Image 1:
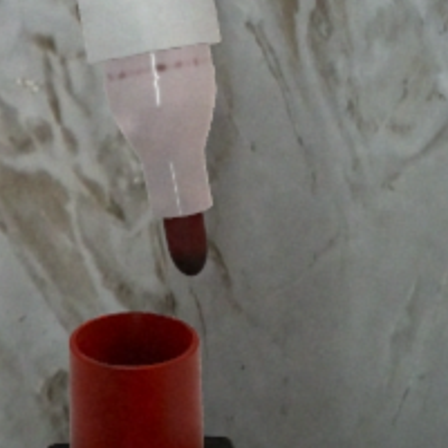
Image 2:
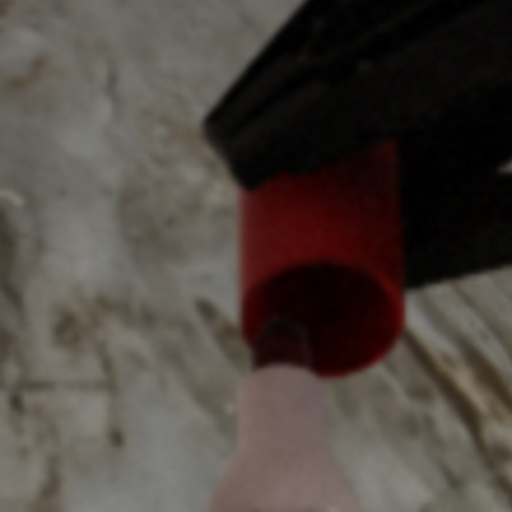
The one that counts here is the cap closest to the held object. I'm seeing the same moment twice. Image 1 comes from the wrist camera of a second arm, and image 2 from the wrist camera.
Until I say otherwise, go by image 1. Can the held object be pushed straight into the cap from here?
No. Tilt the held object's rear end 9 deg right and 5 deg closer to the camera, pivoting on its leading end. Shift the held object 0.0070 m left. Then push it straight in.
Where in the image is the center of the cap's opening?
(134, 337)
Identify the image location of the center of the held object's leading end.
(193, 276)
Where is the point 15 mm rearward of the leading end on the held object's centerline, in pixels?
(171, 151)
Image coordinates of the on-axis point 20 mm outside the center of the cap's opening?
(131, 172)
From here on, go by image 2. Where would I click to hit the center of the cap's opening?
(322, 320)
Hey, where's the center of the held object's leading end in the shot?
(280, 321)
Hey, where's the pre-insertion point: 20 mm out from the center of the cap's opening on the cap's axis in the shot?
(328, 465)
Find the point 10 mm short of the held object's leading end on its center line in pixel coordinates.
(281, 409)
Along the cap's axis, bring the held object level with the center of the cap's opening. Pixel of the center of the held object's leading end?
(280, 272)
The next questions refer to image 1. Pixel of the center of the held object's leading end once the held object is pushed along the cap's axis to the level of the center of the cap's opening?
(193, 335)
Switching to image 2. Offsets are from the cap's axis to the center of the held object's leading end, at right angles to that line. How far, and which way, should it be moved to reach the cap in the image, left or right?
3.7 mm right
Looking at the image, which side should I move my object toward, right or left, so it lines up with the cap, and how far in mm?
Right, 3.7 mm
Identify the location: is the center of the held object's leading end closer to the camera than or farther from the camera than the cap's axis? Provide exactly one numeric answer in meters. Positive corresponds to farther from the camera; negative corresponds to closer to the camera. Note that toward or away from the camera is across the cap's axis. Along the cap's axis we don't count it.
-0.0060
